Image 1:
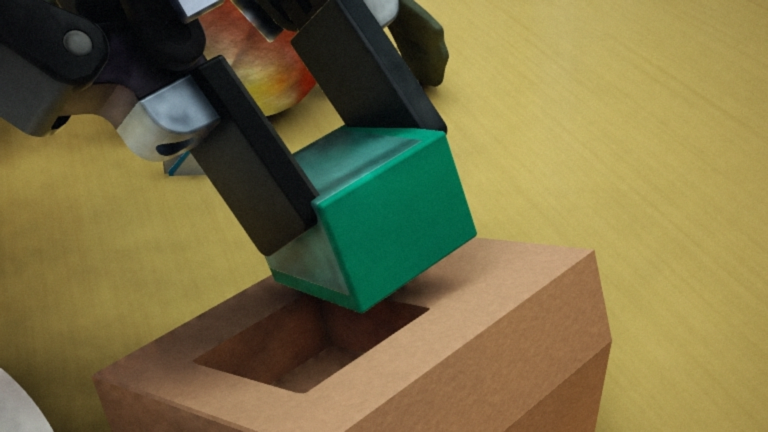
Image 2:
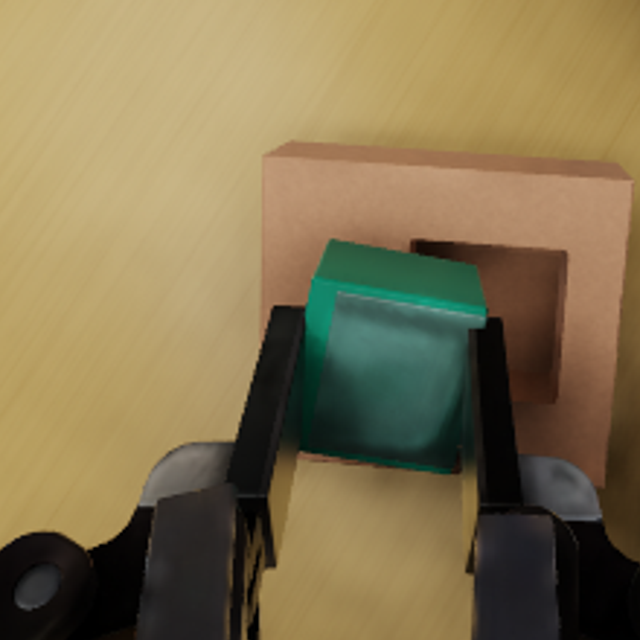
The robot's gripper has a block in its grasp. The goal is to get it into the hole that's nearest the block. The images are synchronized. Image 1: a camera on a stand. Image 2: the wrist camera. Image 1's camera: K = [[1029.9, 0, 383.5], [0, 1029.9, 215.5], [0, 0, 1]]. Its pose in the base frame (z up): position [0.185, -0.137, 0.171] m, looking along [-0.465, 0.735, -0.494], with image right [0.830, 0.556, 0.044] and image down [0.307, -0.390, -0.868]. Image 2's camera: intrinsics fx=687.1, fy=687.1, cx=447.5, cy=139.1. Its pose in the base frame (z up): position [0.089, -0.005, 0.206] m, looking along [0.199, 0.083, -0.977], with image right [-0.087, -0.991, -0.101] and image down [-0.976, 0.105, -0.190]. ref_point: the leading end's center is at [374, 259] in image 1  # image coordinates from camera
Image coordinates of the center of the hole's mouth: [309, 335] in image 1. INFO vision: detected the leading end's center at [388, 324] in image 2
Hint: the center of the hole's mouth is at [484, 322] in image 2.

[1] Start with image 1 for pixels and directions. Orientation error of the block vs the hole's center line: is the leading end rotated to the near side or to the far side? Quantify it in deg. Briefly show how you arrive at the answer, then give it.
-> If it were straight, the block would be seen about 70° from end-on
It's seen about 66° from end-on
Its back end leans 70 - 66 = 4° to the near side, so its leading end points to the far side
So: Far side, 4 degrees
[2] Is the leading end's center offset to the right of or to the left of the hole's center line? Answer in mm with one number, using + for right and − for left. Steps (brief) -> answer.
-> Leading end at [374, 259], hole at [309, 335]
Gap along the axis ≈ 8.0 mm
Pushed straight in, it lands at [382, 292]
Its miss has a component of 82.0 px right
Scale that way ≈ 4.62 px/mm
Offset = 82.0 / 4.62 = 17.7 mm
So: 17.7
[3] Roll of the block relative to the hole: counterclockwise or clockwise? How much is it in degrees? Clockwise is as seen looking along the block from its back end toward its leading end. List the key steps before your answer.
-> Across its leading end, its midline runs from [315, 298] to [429, 223]
Matched to the hole, that would run from [322, 300] to [421, 222]
So it's rolled about 9° clockwise
So: Clockwise, 9 degrees
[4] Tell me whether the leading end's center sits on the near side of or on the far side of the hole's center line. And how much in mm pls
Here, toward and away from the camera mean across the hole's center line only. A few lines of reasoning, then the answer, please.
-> Image 1: leading end at [374, 259], hole at [309, 335]
Image 2: leading end at [388, 324], hole at [484, 322]
Let g be the gap along the axis, d the offset away from image 1's camera, and s the offset to the right in image 1
s ≈ 17.7 mm
In image 1 it looks 11.7 mm out along the axis: 0.92 g + 0.39 d - 0.02 s = 11.7
In image 2 it looks -21.2 mm across the axis (right is positive): -0.63 d - 0.78 s = -21.2
Solving: g = 8.1 mm, d = 11.7 mm
So: Far side, 11.7 mm
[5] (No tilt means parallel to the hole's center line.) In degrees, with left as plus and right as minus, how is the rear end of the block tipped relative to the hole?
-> +5°
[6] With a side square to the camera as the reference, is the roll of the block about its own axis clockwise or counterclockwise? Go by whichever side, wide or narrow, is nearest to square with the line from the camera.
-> Counterclockwise
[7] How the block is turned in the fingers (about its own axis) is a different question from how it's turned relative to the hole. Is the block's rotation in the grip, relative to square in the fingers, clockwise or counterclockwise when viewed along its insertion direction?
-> Clockwise
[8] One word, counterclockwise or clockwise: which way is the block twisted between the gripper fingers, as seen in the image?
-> clockwise
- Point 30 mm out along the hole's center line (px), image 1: [270, 203]
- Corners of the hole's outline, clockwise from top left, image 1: [189, 361], [315, 287], [432, 308], [302, 395]
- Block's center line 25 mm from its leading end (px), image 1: [336, 158]
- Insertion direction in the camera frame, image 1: [0.24, 0.92, 0.31]
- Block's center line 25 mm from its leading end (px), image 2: [384, 380]
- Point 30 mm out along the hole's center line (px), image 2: [482, 388]
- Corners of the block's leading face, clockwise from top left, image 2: [328, 236], [478, 264], [446, 408], [301, 383]
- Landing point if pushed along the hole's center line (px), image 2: [394, 310]
